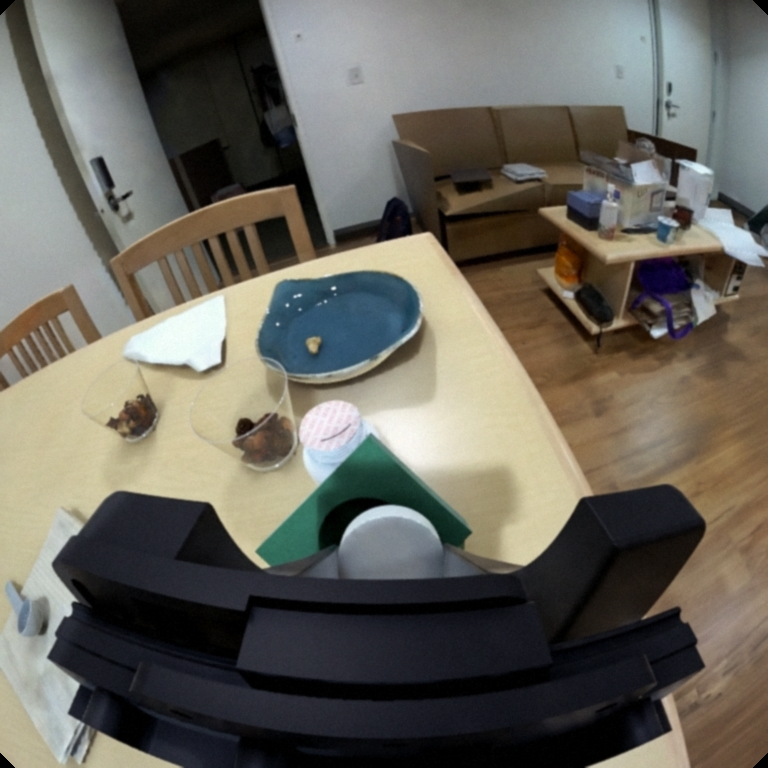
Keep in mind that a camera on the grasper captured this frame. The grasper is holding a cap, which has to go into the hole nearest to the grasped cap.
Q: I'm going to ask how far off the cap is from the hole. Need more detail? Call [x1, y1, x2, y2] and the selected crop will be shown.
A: [220, 400, 490, 670]
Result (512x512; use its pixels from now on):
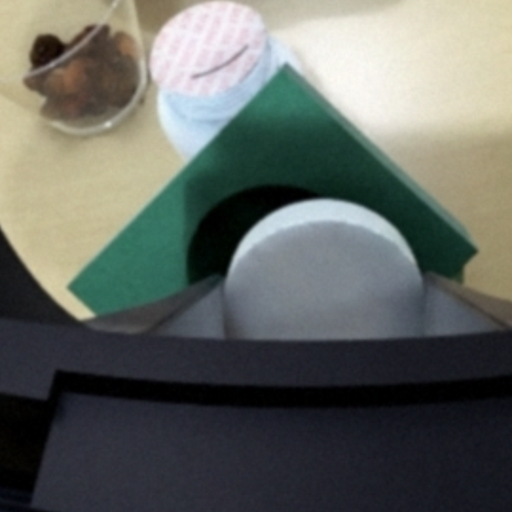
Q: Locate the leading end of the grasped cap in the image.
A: (323, 289)
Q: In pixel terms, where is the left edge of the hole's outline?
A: (186, 260)
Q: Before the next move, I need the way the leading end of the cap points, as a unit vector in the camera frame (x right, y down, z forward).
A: [0.00, 0.09, 1.00]
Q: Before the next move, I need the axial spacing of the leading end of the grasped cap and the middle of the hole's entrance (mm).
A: 11.3 mm
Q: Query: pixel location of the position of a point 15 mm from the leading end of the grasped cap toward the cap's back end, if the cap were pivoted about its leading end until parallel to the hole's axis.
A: (322, 316)
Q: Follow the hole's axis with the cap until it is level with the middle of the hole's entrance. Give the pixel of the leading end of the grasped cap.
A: (323, 271)
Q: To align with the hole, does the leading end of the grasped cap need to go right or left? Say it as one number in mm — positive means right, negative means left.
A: -11.3
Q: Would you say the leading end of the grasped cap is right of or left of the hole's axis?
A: Right
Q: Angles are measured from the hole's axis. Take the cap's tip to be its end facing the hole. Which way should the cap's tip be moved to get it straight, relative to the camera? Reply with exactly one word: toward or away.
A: toward
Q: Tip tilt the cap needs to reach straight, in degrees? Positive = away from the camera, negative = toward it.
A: -3°
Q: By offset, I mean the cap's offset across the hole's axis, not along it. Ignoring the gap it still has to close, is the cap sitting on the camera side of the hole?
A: Yes
